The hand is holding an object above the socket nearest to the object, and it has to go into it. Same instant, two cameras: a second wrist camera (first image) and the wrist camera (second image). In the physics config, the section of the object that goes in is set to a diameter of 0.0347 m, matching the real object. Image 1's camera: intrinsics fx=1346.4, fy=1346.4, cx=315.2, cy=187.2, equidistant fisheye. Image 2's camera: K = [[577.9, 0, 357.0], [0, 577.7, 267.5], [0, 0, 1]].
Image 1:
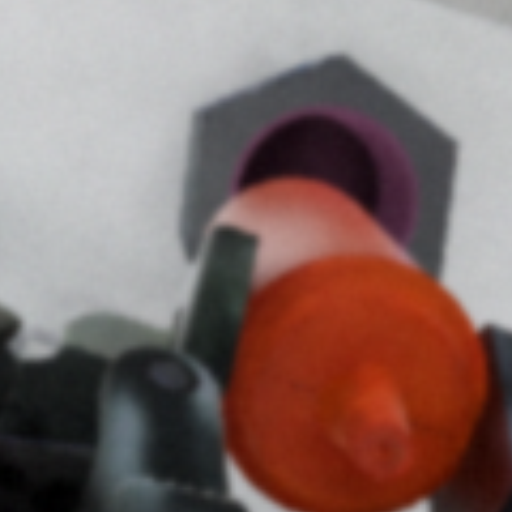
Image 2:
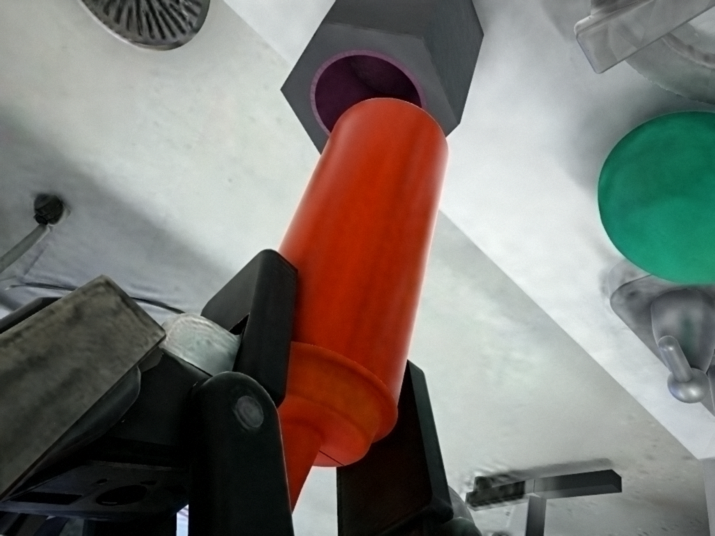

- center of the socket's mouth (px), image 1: (324, 201)
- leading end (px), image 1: (290, 269)
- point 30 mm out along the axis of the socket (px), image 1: (347, 213)
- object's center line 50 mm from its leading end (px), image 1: (321, 330)
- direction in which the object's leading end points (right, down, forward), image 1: [-0.11, -0.12, 0.99]
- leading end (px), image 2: (389, 150)
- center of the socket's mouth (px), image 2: (367, 107)
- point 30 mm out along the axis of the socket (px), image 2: (341, 162)
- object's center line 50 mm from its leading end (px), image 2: (349, 272)
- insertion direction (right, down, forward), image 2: [0.27, -0.73, 0.63]
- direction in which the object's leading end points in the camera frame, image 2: [0.22, -0.70, 0.68]
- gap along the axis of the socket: 27.8 mm
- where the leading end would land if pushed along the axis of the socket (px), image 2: (409, 99)
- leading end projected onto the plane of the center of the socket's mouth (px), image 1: (275, 253)

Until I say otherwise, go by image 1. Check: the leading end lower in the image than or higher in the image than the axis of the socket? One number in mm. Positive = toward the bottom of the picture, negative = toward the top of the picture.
10.7

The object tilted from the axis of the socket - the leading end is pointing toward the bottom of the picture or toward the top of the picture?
up

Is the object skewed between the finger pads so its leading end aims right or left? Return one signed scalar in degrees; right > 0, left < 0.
-2

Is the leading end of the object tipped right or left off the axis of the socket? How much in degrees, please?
right, 1°

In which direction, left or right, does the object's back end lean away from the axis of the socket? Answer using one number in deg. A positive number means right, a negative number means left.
-1

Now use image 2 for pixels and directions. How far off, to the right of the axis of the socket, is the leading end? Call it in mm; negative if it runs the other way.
11.5
